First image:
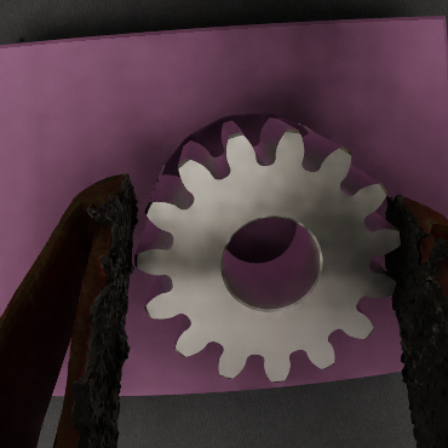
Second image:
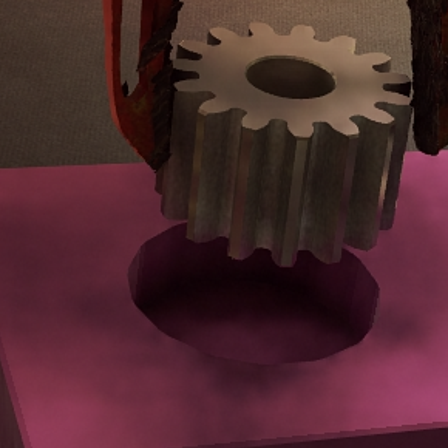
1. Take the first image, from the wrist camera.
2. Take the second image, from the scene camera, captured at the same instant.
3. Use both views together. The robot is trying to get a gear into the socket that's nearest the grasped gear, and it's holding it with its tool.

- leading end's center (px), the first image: (257, 225)
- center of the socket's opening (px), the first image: (253, 215)
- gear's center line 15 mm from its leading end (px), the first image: (265, 247)
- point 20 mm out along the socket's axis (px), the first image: (261, 237)
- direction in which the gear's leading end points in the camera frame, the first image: [-0.05, -0.05, 1.00]
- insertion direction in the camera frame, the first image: [-0.03, -0.03, 1.00]
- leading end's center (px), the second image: (275, 202)
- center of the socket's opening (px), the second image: (255, 286)
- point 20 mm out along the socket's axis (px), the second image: (269, 194)
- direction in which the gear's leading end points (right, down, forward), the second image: [-0.13, 0.83, 0.53]
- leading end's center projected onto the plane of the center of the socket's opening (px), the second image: (261, 293)
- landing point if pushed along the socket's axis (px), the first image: (250, 205)

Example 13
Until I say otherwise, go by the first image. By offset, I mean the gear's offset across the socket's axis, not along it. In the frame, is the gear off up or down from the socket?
up

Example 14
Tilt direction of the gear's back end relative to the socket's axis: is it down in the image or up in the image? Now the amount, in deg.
1° down
